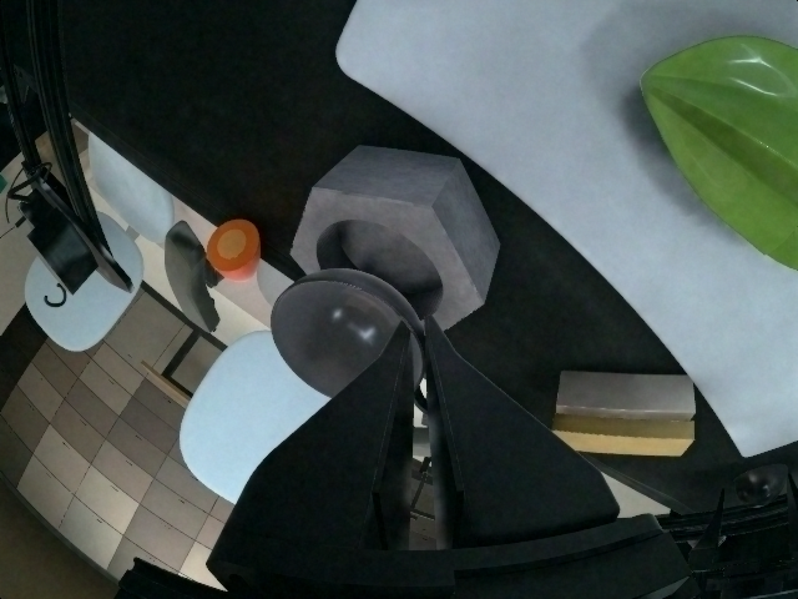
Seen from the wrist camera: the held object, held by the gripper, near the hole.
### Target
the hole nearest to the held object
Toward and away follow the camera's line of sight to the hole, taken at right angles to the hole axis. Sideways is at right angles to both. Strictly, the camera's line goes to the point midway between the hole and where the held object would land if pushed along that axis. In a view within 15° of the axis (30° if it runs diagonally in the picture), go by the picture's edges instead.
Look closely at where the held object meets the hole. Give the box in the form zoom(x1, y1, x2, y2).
zoom(210, 160, 470, 420)
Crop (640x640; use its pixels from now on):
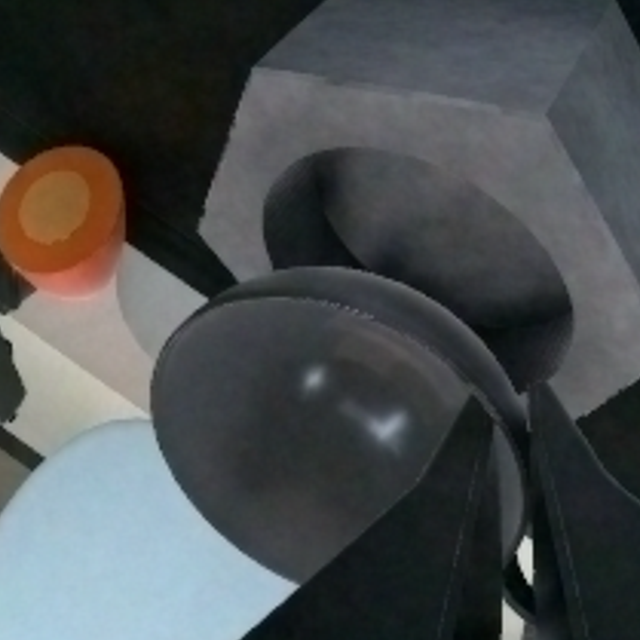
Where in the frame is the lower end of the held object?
(393, 357)
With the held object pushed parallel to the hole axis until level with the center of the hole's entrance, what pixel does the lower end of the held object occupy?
(406, 334)
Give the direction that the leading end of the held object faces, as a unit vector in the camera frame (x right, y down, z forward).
[0.26, -0.54, 0.80]
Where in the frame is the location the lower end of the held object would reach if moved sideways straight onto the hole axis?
(395, 310)
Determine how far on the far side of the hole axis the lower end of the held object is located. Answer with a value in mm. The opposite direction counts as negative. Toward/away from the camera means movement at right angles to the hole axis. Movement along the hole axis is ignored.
10.5
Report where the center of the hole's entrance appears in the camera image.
(409, 287)
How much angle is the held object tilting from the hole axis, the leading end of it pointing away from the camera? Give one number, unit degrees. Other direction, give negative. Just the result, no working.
17.3
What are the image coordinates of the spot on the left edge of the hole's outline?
(264, 201)
